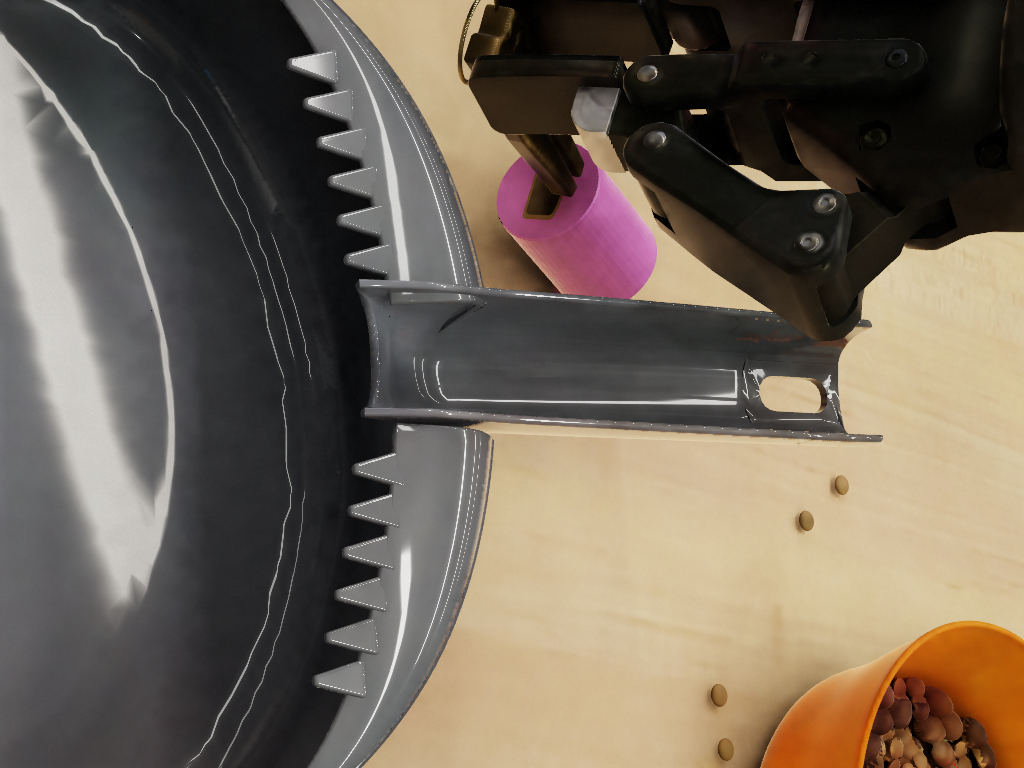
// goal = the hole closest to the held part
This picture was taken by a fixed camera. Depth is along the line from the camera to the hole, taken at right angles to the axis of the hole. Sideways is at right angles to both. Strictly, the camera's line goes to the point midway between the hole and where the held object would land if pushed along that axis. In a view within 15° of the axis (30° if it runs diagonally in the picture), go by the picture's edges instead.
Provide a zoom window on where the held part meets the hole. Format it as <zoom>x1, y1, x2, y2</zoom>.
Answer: <zoom>490, 120, 660, 290</zoom>
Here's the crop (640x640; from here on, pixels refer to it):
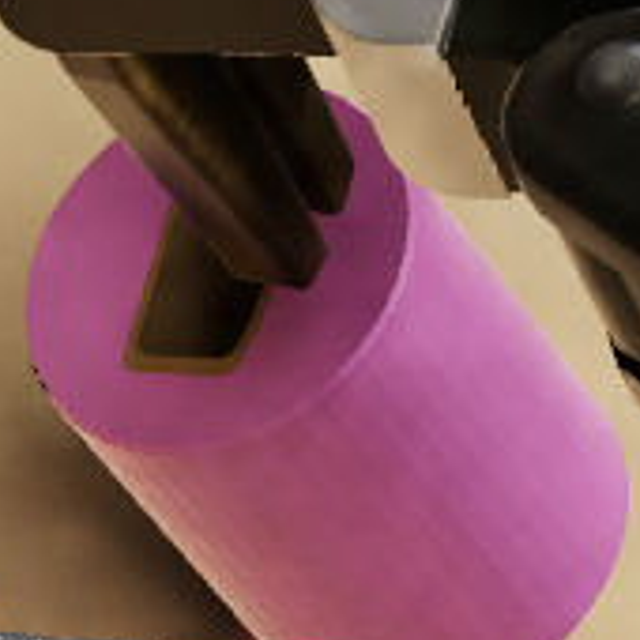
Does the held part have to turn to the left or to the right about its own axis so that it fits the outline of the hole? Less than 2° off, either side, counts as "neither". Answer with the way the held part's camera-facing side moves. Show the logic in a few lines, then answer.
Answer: Across its leading end, its midline runs from [270, 291] to [324, 172]
Matched to the hole, that would run from [277, 292] to [316, 171]
So it's rolled about 7° to the left
=> right
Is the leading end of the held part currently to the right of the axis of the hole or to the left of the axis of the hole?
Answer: right
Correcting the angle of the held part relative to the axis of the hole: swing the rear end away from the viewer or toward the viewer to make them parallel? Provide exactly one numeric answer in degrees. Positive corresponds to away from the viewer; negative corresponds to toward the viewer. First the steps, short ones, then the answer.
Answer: Leading end at [297, 232]
20 mm back along its center line: [206, 72]
If it were straight, that would be at [171, 75]
The difference has a component of 18.3 px toward the viewer
At about 11.8 px/mm, that's 18.3 / 11.8 = 1.6 mm
Its rear end leans asin(1.6 / 20) = 5° that way, so its leading end points away from the viewer
=> +5
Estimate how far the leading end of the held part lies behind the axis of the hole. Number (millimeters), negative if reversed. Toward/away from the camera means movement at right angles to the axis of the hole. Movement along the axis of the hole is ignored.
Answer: -5.0
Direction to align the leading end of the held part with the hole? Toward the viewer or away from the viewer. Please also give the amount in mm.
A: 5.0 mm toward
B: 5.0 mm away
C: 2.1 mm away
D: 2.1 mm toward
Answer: B
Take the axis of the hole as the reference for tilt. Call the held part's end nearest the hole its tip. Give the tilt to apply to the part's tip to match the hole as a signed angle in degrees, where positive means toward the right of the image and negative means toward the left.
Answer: +5°
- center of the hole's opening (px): [215, 262]
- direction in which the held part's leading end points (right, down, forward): [0.31, 0.45, 0.84]
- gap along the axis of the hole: 3.0 mm
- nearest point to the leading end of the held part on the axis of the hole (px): [196, 239]
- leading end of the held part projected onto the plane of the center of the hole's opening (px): [315, 255]
